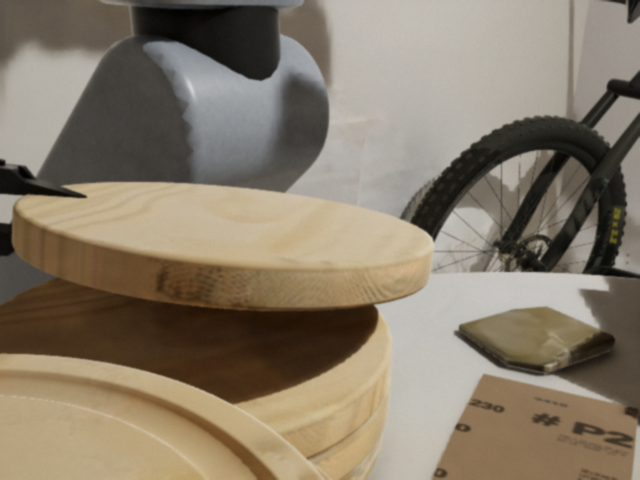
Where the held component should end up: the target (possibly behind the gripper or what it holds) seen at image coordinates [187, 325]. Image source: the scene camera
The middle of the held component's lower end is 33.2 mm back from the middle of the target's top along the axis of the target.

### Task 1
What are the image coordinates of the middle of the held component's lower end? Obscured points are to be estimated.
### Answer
(228, 250)
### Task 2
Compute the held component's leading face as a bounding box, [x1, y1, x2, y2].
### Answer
[13, 212, 427, 312]
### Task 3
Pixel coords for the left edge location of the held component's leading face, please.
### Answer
(18, 235)
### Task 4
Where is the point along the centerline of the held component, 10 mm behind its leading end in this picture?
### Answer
(230, 231)
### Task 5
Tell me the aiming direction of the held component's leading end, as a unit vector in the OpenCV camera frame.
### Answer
[-0.11, 0.97, 0.19]
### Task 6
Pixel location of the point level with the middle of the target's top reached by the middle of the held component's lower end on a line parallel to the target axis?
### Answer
(228, 310)
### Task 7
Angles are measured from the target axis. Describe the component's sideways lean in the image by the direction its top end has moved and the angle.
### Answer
Right, 5°
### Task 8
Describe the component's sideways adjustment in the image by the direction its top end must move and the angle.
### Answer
Left, 5°
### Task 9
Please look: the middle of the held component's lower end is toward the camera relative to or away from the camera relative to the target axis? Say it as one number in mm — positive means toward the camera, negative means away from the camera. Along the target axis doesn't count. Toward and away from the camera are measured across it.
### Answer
-16.9
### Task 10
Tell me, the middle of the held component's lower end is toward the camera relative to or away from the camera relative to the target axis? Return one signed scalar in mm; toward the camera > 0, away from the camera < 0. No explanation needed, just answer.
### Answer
-16.9
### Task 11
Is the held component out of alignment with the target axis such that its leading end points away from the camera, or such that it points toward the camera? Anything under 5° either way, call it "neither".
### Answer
toward
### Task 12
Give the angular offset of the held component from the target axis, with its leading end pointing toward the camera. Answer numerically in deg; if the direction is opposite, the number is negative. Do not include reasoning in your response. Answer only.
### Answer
7
